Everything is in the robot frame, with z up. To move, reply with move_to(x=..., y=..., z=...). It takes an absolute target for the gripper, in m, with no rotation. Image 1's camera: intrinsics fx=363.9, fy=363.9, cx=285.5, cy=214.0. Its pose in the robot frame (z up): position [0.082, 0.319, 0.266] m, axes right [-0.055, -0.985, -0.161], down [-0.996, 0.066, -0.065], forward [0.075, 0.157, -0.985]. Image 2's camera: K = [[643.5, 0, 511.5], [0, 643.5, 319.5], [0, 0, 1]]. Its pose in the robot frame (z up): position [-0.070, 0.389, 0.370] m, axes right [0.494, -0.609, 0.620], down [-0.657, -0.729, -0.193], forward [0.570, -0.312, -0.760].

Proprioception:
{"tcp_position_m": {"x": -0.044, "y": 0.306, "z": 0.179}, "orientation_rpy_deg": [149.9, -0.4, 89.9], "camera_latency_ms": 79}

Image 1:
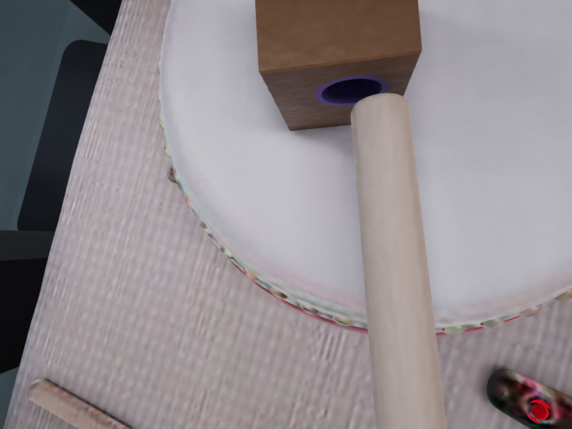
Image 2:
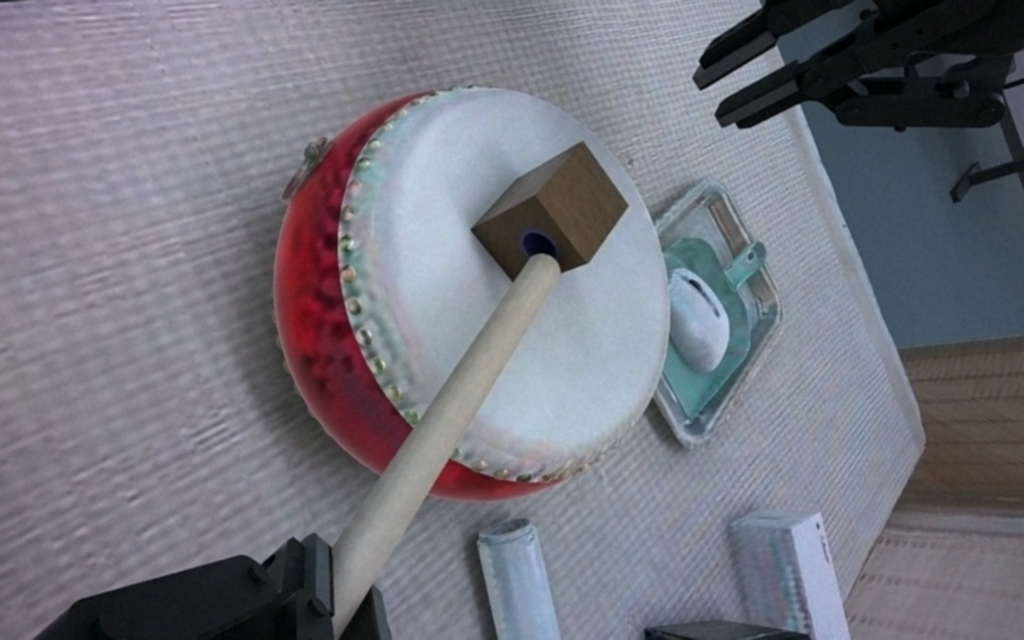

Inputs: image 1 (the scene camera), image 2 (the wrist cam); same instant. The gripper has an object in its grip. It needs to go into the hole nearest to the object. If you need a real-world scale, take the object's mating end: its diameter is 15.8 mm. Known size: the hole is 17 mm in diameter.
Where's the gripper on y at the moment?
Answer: 0.306
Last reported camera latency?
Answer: 79 ms
